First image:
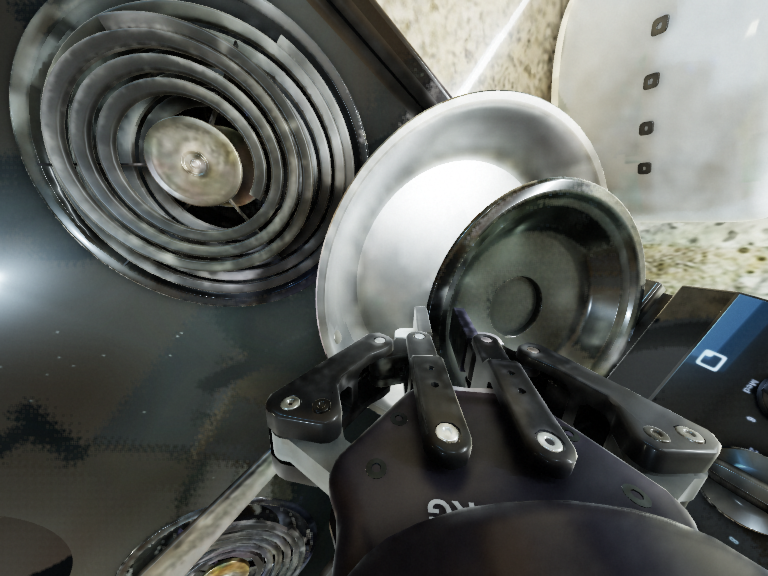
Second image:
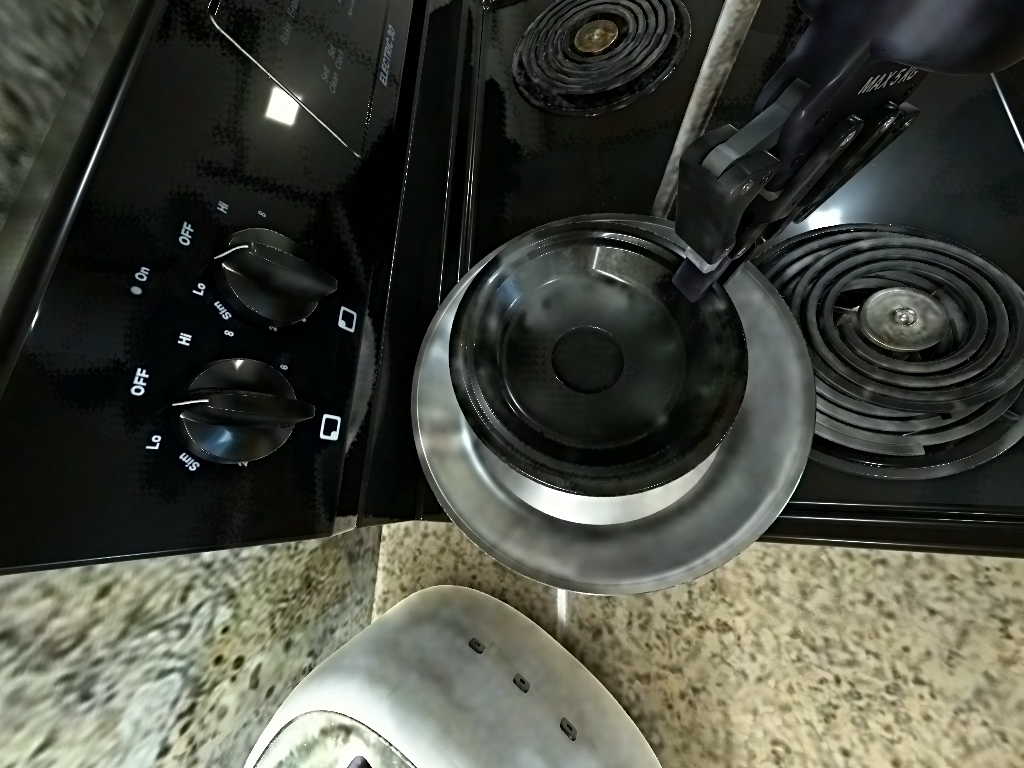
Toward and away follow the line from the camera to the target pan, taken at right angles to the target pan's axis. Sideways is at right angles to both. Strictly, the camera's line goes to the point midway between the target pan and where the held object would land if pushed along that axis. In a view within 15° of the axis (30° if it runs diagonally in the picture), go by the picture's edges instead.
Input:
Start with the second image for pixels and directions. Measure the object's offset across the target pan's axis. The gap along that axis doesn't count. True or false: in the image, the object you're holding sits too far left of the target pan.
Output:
False
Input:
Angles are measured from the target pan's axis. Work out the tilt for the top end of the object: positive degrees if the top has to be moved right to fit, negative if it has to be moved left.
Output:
-7°
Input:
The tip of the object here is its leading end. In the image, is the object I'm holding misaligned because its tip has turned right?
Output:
No
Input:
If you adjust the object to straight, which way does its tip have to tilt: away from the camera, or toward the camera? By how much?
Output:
Toward the camera, 2 degrees
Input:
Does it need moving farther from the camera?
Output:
No.
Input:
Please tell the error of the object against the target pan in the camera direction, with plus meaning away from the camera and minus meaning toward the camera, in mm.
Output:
+2 mm
